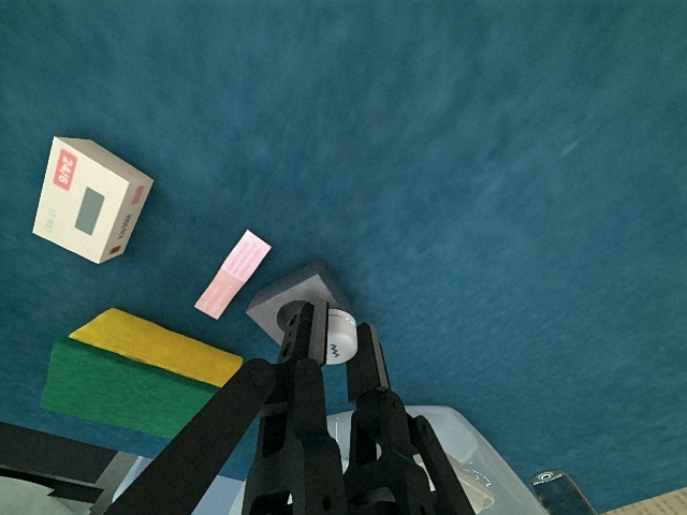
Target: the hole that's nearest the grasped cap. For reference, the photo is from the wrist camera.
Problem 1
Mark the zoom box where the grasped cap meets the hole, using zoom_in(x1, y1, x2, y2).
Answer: zoom_in(220, 230, 410, 420)
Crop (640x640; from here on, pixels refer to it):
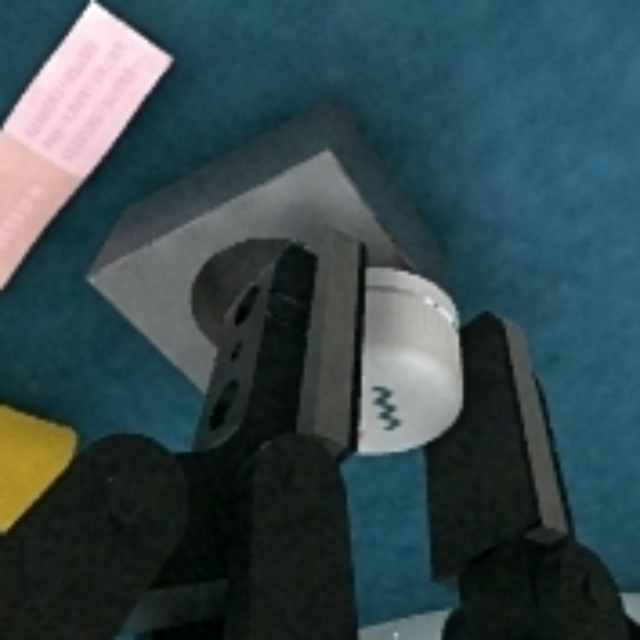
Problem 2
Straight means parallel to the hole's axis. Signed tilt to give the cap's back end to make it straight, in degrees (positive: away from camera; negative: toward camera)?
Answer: -9°
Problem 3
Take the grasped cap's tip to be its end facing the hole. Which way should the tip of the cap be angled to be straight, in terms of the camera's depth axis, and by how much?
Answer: Away from the camera, 9°
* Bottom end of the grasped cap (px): (374, 324)
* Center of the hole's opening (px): (276, 305)
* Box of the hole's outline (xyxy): [190, 237, 361, 367]
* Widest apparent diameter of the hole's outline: 171 px
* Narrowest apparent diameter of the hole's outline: 129 px
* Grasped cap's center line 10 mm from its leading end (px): (372, 373)
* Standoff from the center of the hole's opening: 6 mm
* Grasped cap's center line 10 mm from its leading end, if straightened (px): (374, 367)
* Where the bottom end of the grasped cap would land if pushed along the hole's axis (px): (375, 302)
